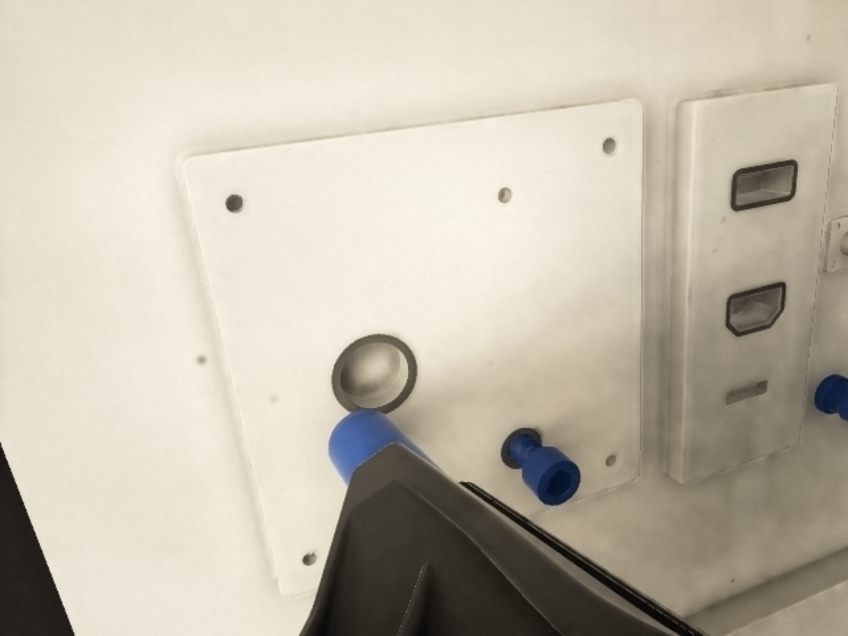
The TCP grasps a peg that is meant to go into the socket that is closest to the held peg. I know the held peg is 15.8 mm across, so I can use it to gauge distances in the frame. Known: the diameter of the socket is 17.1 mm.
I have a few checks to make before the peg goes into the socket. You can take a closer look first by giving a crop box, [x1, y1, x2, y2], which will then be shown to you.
[300, 300, 510, 510]
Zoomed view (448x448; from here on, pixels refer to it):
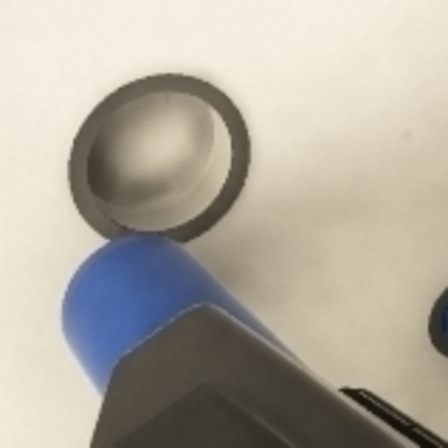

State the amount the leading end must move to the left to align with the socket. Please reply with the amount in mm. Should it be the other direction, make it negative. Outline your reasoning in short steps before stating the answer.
Leading end at (134, 305), socket at (161, 163)
Gap along the axis ≈ 13.8 mm
Pushed straight in, it lands at (103, 248)
Its miss has a component of 61.0 px to the left
Scale that way ≈ 8.69 px/mm
Offset = 61.0 / 8.69 = 7.0 mm
Answer: -7.0

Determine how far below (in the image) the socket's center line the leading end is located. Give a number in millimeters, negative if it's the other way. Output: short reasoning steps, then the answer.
Leading end at (134, 305), socket at (161, 163)
Gap along the axis ≈ 13.8 mm
Pushed straight in, it lands at (103, 248)
Its miss has a component of 76.4 px toward the bottom of the picture
Scale that way ≈ 8.1 px/mm
Offset = 76.4 / 8.1 = 9.4 mm
Answer: 9.4

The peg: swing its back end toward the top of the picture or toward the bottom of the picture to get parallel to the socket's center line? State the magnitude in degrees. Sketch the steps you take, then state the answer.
Leading end at (134, 305)
10 mm back along its center line: (165, 343)
If it were straight, that would be at (160, 352)
The difference has a component of 7.9 px toward the top of the picture
At about 9.11 px/mm, that's 7.9 / 9.11 = 0.9 mm
Its back end leans asin(0.9 / 10) = 5° that way, so its leading end points toward the bottom of the picture
Answer: Down, 5°

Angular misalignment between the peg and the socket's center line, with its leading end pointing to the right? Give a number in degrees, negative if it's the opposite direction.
-3
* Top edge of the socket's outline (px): (159, 91)
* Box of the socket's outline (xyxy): [87, 91, 233, 233]
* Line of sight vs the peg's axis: 29°
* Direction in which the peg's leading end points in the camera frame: [-0.39, -0.19, 0.90]
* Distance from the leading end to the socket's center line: 11.8 mm
